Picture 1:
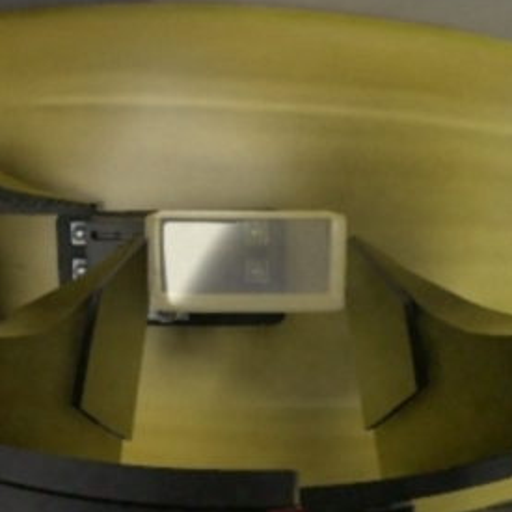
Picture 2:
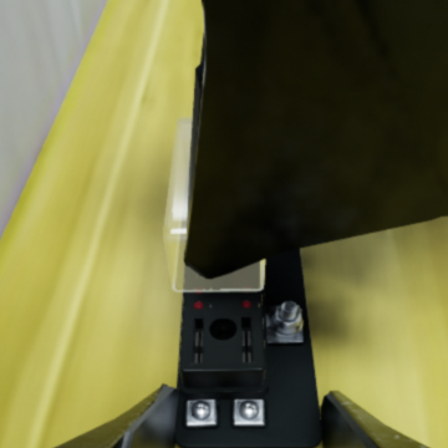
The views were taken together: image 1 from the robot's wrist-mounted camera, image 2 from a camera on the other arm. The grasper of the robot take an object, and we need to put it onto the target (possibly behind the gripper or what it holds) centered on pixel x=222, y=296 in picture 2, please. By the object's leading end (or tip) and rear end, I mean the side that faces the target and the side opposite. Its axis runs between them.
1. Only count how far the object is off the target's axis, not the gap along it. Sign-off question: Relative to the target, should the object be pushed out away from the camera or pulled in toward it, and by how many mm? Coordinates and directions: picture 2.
In toward the camera, 33.0 mm

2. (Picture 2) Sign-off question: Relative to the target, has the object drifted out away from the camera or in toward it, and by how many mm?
Out away from the camera, 33.0 mm
